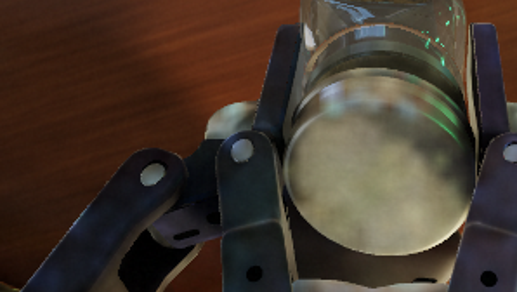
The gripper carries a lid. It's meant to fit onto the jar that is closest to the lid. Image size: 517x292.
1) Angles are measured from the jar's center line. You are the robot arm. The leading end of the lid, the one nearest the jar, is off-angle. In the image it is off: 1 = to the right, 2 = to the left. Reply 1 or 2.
1
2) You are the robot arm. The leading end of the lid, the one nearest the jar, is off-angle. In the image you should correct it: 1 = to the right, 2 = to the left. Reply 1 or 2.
2
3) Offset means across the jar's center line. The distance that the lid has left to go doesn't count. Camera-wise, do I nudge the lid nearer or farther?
nearer
